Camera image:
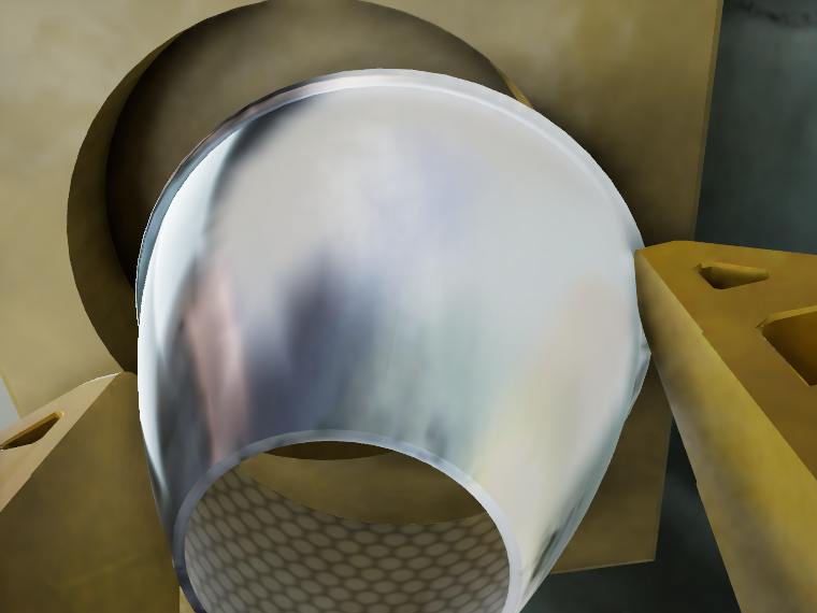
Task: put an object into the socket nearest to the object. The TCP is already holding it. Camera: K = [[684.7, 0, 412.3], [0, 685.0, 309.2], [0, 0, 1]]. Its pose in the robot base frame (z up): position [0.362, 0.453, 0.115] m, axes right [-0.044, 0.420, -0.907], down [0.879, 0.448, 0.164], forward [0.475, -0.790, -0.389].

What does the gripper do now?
Tilt the object's back end 8° right and 3° away from the camera, pivoting on its leading end. Shift the object 8.9 mm left and 7.3 mm toward the camera. Then slide it straight in.

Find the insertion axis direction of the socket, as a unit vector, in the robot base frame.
[0.00, -0.94, -0.34]

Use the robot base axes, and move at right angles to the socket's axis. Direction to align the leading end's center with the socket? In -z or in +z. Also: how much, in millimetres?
+z, 8.6 mm

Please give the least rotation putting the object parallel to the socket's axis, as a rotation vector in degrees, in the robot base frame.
[-9, 1, -3]

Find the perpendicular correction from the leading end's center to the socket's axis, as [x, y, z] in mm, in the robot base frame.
[-6.9, -3.1, 8.6]

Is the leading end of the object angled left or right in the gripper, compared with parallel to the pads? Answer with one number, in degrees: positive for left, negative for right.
0

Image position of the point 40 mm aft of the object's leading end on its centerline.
(353, 532)

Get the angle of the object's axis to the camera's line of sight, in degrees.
28°

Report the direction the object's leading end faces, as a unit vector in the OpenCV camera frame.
[0.06, -0.43, 0.90]

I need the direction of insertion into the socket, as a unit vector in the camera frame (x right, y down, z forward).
[-0.09, -0.48, 0.87]

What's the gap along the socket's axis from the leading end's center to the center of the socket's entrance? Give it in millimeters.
9.3 mm

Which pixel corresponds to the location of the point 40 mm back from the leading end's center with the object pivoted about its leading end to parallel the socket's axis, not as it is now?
(414, 548)

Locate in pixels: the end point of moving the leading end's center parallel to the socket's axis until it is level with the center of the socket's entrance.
(387, 307)

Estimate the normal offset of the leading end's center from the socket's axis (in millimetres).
11.5 mm
